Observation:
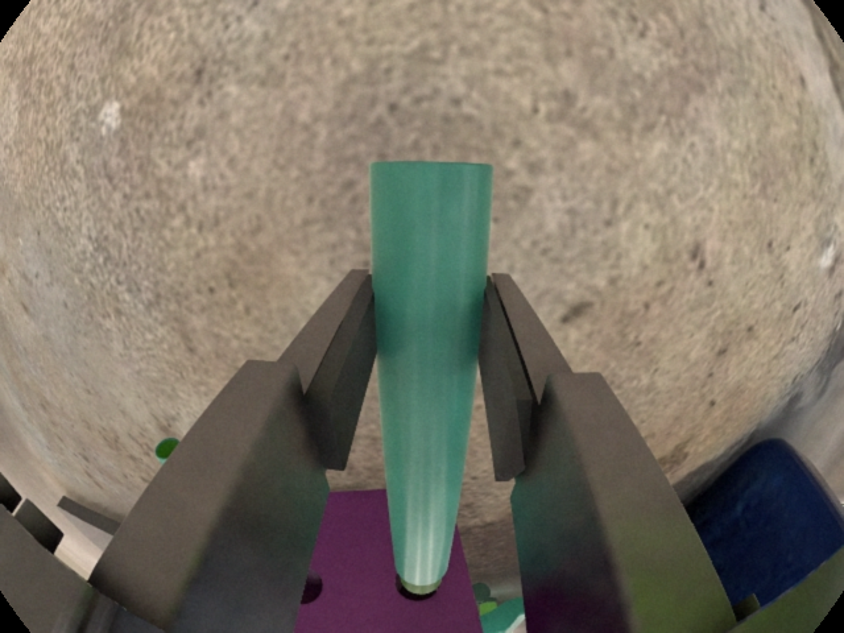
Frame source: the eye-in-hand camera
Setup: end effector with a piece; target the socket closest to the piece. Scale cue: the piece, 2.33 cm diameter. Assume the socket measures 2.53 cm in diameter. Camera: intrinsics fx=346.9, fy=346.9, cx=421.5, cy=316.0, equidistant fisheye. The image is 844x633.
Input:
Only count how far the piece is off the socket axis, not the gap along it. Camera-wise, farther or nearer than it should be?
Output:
Nearer
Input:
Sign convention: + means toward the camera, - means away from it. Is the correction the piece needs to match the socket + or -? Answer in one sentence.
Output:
The correction is -.
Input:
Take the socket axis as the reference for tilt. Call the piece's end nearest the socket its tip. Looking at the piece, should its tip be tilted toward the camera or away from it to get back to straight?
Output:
away
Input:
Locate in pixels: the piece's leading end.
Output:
(421, 576)
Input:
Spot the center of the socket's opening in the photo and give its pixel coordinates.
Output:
(417, 581)
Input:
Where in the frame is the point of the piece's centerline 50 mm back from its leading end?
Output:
(422, 530)
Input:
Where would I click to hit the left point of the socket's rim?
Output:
(394, 581)
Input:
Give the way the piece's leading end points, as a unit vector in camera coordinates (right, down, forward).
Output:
[-0.01, 0.90, 0.43]
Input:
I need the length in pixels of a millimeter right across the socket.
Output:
1.8
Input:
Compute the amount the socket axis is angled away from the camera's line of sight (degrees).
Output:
19°
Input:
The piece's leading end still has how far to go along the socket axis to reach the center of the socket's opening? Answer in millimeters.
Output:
Unclear at this size: roughly 20 to 42 mm. A closer look would settle it.
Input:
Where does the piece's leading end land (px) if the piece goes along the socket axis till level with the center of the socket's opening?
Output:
(421, 593)
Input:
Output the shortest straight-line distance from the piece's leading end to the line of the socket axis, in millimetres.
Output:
8.3 mm
